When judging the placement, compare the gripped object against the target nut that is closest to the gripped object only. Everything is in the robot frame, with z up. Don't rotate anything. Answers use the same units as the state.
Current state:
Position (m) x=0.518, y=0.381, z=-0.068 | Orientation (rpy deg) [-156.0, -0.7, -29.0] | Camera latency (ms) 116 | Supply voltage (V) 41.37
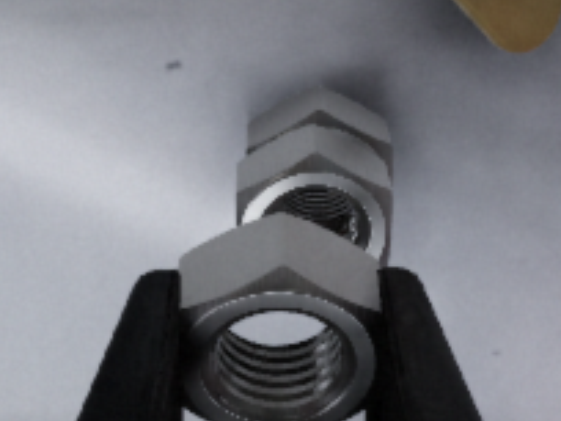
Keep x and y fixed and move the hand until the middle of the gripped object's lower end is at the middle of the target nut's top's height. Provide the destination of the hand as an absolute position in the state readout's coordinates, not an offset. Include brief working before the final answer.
Now at x=0.518, y=0.381, z=-0.068
Move by x=0.000, y=0.000, z=-0.026
x: 0.518 + 0.000 = 0.518
y: 0.381 + 0.000 = 0.381
z: -0.068 - 0.026 = -0.094
So: x=0.518, y=0.381, z=-0.094
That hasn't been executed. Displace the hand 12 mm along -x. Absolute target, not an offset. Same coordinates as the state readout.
x=0.506, y=0.381, z=-0.068
